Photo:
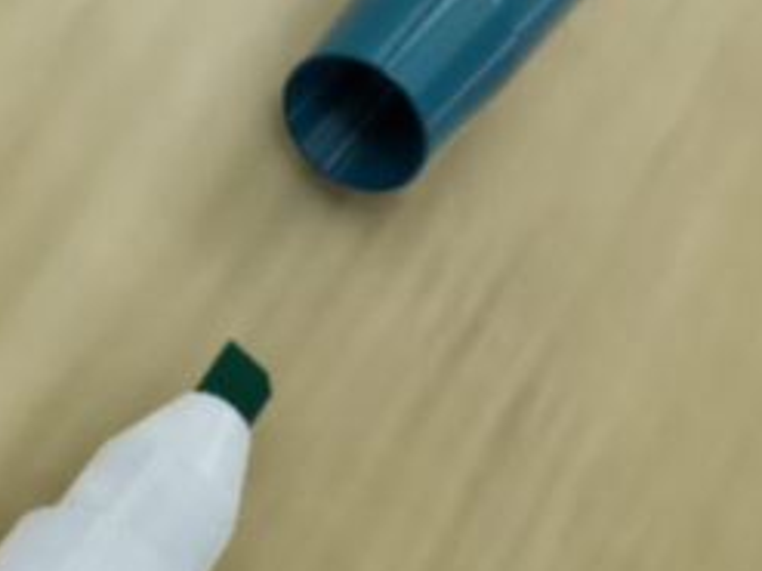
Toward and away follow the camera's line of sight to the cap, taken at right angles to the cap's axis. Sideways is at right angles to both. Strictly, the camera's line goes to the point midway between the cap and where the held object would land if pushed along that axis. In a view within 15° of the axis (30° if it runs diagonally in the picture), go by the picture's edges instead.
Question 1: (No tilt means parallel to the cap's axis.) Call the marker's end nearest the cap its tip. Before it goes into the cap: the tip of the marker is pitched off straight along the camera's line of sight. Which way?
Toward the lens
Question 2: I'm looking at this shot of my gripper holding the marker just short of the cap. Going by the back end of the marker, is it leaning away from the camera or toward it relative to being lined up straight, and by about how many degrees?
Away from the camera, 3°
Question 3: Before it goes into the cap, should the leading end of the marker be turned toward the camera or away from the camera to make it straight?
away
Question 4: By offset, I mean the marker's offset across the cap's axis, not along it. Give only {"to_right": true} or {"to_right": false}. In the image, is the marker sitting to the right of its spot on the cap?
{"to_right": true}
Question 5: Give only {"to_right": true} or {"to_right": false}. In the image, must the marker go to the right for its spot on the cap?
{"to_right": false}
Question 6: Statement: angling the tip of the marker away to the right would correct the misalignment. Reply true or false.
true
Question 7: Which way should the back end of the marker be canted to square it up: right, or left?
It should be canted left.
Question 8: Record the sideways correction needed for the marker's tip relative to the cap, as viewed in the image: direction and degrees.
Right, 4°
